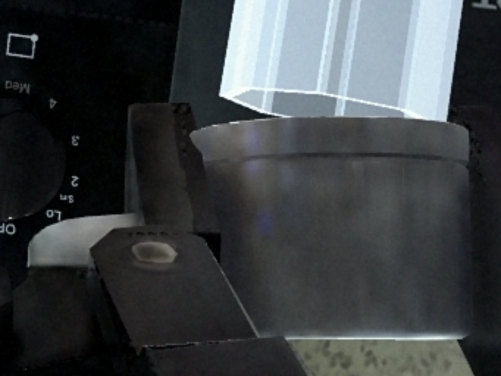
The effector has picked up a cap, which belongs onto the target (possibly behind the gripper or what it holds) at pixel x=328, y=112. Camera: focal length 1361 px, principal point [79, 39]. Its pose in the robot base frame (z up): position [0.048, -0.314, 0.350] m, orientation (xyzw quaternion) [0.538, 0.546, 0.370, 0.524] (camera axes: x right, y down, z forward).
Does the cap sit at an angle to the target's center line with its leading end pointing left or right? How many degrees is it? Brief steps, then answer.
Leading end at [324, 132]
20 mm back along its center line: [331, 308]
If it were straight, that would be at [299, 305]
The difference has a component of 32.5 px right
At about 9.05 px/mm, that's 32.5 / 9.05 = 3.6 mm
Its rear end leans asin(3.6 / 20) = 10° that way, so its leading end points left
Final answer: Left, 10°

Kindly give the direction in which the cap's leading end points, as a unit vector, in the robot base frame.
[0.01, -0.18, -0.98]

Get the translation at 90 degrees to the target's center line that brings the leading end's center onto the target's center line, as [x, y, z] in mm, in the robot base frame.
[4.1, 0.2, 0.0]

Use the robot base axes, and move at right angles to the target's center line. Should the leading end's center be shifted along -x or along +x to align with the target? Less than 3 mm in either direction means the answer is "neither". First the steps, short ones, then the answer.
Move right ≈ 0.1 mm, along [-0.03, 1.00, 0.00]
Move to the far side ≈ 4.1 mm, along [1.00, 0.03, 0.00]
x: 0.1 × -0.03 + 4.1 × 1.0 = 4.1 mm
Final answer: +x

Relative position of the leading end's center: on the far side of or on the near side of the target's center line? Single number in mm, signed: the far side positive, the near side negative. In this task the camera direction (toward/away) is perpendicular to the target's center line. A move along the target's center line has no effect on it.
-4.1

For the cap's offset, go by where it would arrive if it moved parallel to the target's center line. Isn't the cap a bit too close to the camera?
Yes

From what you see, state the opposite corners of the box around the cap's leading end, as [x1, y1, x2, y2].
[187, 109, 467, 150]

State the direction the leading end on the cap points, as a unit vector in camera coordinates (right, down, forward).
[0.00, -0.98, 0.22]

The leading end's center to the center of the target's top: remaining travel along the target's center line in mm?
3.0 mm

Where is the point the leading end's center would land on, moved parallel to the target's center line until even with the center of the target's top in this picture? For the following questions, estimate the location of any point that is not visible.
[328, 106]

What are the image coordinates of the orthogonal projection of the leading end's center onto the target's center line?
[324, 137]
